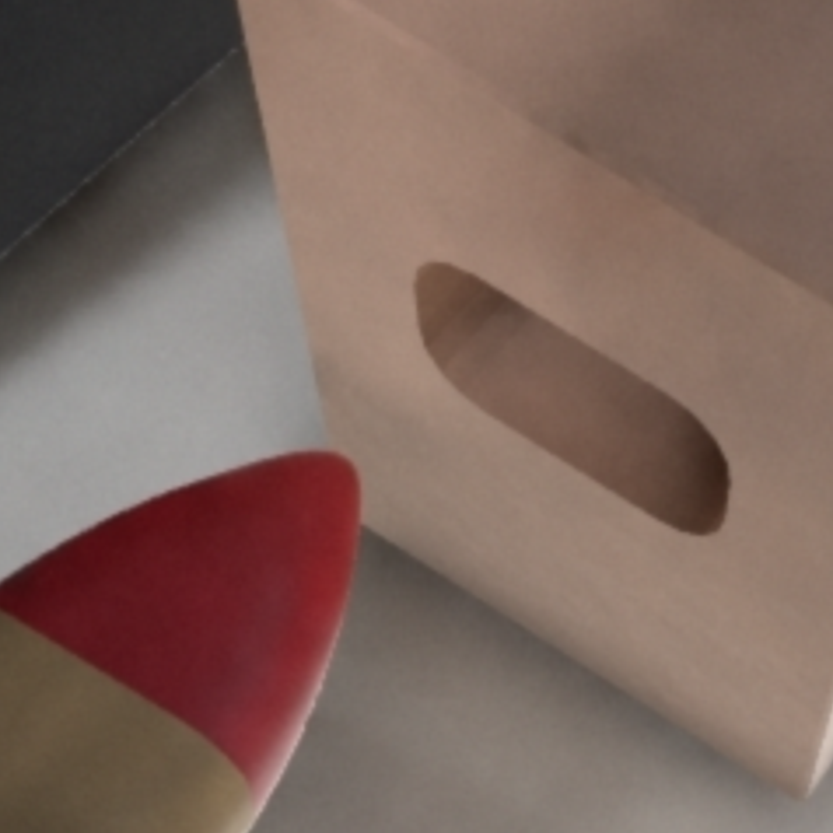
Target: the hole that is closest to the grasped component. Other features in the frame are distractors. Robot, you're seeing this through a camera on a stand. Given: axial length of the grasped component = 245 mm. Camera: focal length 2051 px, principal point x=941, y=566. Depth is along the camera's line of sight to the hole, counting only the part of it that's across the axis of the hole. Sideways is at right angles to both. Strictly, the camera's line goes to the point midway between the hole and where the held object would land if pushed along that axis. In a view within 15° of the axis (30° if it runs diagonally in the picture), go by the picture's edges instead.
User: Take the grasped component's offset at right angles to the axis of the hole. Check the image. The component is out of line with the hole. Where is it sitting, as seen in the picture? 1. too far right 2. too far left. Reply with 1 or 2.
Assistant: 2
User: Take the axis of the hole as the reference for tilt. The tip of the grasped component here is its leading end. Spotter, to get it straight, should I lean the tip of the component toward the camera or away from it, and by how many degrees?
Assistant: Toward the camera, 5°
